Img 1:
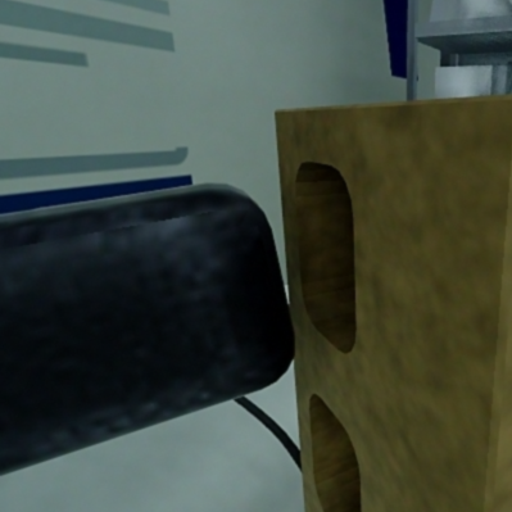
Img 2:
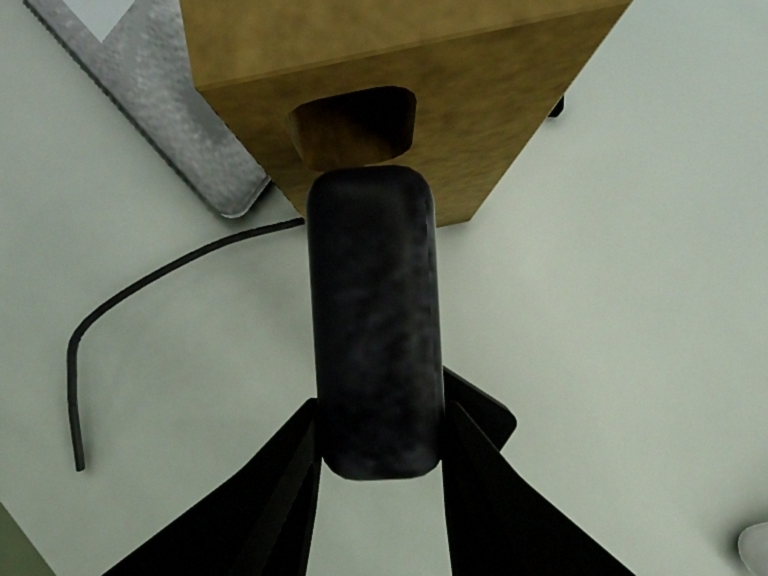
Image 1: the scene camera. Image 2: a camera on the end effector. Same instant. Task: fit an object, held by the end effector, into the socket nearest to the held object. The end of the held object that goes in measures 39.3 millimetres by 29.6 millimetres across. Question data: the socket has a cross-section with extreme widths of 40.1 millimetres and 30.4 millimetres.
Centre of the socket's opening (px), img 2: (355, 136)
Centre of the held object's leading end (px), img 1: (278, 274)
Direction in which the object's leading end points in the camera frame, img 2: [-0.05, -1.00, -0.04]

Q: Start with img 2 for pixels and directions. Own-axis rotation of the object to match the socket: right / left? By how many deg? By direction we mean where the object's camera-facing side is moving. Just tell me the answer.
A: 1° right

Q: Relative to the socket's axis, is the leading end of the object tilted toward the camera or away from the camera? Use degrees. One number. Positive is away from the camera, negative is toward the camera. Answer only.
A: -7

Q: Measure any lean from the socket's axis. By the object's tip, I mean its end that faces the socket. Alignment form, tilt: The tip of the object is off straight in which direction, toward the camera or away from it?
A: The tip is off straight by 7° toward the camera.

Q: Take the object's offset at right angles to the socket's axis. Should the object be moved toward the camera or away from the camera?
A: toward the camera

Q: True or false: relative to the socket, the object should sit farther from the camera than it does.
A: False
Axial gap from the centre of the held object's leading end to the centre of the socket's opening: 10.5 mm
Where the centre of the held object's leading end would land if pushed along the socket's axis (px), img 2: (361, 138)
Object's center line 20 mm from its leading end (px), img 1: (171, 300)
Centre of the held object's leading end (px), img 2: (370, 177)

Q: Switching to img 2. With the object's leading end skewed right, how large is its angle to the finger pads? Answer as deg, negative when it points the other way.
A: -4
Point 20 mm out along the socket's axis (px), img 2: (370, 213)
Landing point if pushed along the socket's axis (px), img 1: (326, 266)
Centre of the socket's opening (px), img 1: (323, 256)

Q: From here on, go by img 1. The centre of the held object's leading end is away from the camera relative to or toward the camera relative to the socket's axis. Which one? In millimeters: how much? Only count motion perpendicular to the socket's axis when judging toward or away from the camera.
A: 1.0 mm toward

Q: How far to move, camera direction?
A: 1.0 mm away from the camera.
